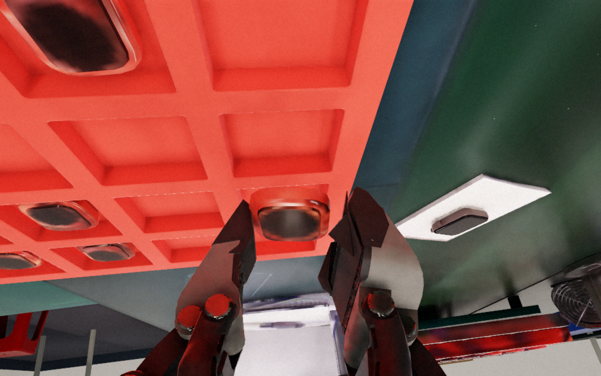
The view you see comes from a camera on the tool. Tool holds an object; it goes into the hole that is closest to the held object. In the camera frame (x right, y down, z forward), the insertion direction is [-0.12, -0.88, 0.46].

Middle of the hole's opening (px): [283, 147]
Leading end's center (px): [290, 206]
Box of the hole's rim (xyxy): [218, 108, 348, 179]
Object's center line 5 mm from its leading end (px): [290, 216]
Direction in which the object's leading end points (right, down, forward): [0.02, -0.86, 0.51]
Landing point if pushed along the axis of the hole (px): [284, 148]
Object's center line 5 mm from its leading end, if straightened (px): [292, 217]

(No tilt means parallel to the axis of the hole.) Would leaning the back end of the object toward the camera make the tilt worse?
Yes

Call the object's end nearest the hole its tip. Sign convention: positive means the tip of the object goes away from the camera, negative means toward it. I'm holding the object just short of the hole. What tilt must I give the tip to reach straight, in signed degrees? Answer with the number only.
-3.0

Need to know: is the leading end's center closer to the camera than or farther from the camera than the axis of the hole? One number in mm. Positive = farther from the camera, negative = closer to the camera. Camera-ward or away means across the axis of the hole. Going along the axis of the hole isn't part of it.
0.8

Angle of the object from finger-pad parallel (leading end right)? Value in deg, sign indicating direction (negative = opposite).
0.0
